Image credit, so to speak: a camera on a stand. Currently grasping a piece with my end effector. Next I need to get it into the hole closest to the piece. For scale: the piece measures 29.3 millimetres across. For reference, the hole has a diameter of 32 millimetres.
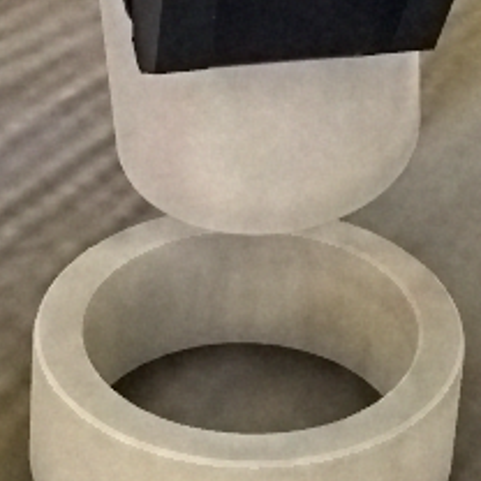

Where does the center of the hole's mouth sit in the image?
(252, 319)
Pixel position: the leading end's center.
(269, 126)
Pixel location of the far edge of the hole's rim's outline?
(259, 226)
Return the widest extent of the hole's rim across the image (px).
337
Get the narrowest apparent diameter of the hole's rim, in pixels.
203
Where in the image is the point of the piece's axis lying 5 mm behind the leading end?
(266, 87)
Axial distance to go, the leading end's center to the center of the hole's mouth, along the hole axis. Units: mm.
19 mm
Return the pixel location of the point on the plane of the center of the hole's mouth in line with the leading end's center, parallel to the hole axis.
(257, 290)
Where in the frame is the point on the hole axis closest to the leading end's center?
(265, 153)
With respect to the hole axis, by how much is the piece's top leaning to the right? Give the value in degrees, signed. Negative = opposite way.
-6
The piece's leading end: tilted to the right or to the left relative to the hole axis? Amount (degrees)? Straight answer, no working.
6° right
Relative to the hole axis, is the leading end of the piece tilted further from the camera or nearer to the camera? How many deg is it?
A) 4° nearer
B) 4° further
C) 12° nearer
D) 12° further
D
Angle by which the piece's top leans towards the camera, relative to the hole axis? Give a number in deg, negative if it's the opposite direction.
12
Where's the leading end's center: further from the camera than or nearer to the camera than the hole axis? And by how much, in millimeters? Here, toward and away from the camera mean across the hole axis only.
5 mm further
